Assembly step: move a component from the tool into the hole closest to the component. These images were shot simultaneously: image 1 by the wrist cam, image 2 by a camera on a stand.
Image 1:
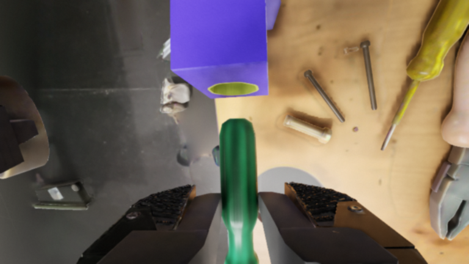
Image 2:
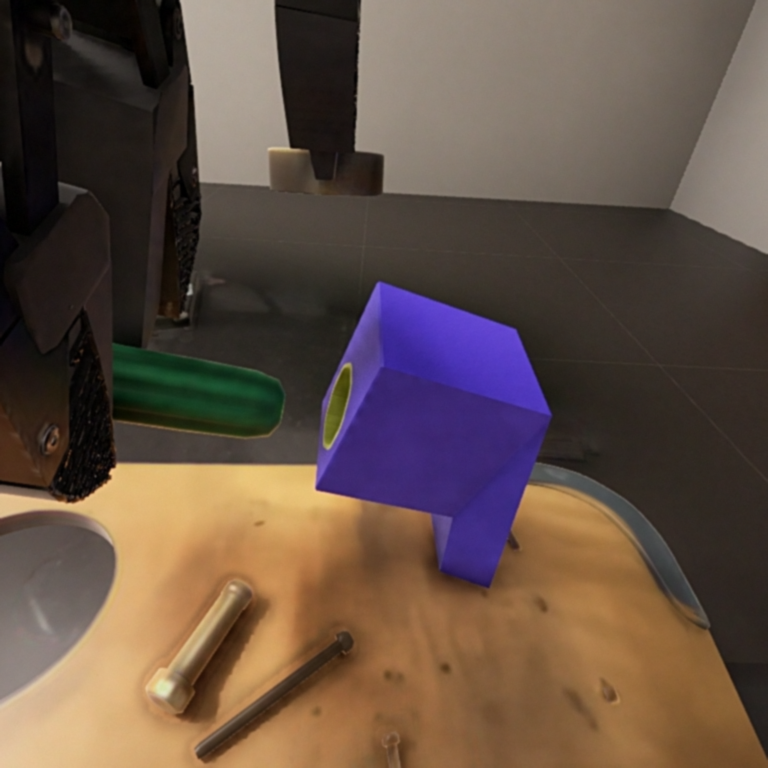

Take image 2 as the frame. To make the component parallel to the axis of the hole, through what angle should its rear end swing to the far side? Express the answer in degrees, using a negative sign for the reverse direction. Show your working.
If it were straight, the component would be seen about 85° from end-on
It's seen about 91° from end-on
Its rear end leans 91 - 85 = 6° to the far side, so its leading end points to the near side
Answer: -6
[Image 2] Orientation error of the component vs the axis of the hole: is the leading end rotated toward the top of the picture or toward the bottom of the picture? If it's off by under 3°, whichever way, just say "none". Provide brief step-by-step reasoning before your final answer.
Leading end at (282, 409)
50 mm back along its center line: (121, 383)
If it were straight, that would be at (119, 369)
The difference has a component of 13.6 px toward the bottom of the picture
At about 3.28 px/mm, that's 13.6 / 3.28 = 4.1 mm
Its rear end leans asin(4.1 / 50) = 5° that way, so its leading end points toward the top of the picture
Answer: up
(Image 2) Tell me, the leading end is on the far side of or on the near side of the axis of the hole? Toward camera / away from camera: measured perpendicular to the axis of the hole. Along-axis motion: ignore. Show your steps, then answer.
Image 2: leading end at (282, 409), hole at (336, 405)
Image 1: leading end at (237, 118), hole at (233, 89)
Let g be the gap along the axis, d the offset away from image 2's camera, and s the offset downward in image 2
s ≈ 5.6 mm
In image 2 it looks 17.0 mm out along the axis: 0.98 g + 0.2 d = 17.0
In image 1 it looks 1.9 mm across the axis (right is positive): -0.56 d + 0.83 s = 1.9
Solving: g = 16.3 mm, d = 4.9 mm
Answer: far side
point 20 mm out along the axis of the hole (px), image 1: (234, 123)
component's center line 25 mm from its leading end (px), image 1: (238, 157)
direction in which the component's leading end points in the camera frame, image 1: [-0.03, -1.00, -0.08]
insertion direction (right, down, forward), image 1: [-0.02, -1.00, 0.05]
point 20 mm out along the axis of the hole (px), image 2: (277, 390)
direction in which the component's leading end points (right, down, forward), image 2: [0.97, 0.17, 0.19]
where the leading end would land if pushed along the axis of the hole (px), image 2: (329, 420)
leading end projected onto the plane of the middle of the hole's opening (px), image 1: (236, 92)
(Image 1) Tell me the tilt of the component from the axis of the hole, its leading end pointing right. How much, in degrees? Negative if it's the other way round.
-1
